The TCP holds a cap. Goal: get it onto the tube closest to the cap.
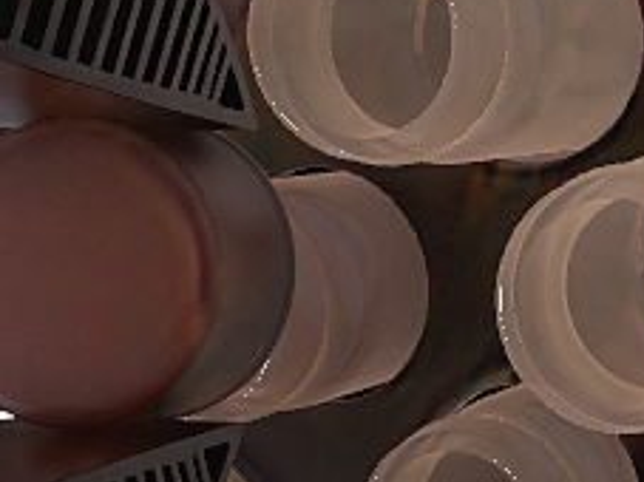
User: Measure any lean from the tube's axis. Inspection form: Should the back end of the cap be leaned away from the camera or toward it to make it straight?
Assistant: The back end should be leaned 8° away from the camera.

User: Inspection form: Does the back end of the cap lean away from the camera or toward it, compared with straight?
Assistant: The back end leans 8° toward the camera.

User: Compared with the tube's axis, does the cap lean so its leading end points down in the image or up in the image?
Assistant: down

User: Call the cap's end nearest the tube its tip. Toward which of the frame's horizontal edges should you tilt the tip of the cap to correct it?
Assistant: Toward the top edge

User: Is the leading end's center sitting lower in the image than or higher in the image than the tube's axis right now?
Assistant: higher

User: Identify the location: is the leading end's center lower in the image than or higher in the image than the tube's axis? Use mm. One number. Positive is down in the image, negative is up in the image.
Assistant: -5.6

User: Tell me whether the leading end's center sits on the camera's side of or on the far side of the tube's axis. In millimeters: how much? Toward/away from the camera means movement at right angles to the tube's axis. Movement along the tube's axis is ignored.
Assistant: camera's side, 13.1 mm

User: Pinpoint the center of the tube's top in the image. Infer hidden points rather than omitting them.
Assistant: (184, 315)

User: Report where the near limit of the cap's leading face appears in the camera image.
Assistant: (297, 241)

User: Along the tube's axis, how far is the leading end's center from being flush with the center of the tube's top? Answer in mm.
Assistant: 20.2 mm

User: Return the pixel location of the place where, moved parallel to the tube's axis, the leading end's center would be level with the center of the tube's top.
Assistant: (272, 247)
